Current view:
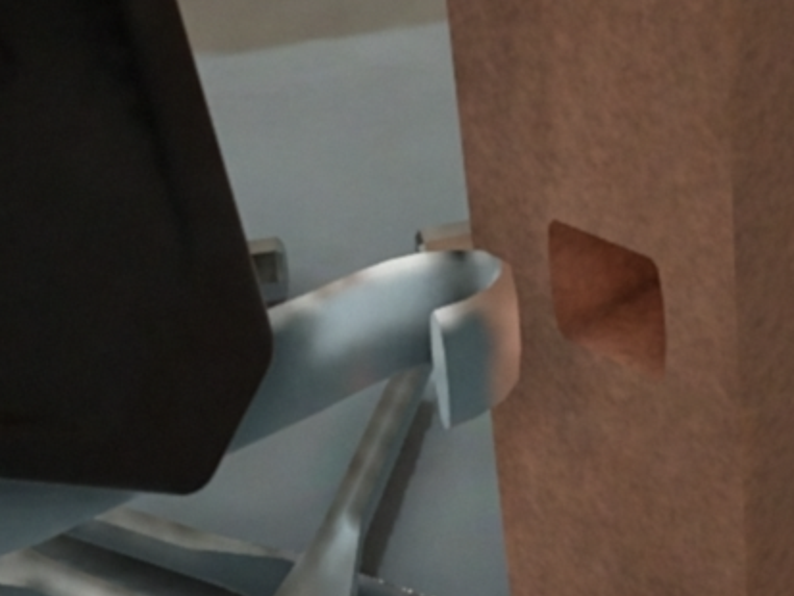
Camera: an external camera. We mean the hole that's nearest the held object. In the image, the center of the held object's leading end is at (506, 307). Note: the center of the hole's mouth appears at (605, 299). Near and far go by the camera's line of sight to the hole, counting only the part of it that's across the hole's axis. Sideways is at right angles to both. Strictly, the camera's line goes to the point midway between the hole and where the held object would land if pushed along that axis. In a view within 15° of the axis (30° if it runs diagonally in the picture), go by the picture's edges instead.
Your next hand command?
Swing the held object's back end 4° down in the image, pivoting on its leading end. Shift the held object 4 mm down in the image. Then push it straight in.

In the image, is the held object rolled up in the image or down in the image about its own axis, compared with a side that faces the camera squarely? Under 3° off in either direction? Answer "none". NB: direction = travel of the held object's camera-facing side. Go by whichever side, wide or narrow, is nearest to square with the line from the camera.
Down
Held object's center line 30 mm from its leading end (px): (154, 462)
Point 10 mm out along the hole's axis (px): (519, 347)
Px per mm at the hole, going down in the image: 11.1
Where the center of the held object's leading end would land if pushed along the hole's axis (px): (587, 264)
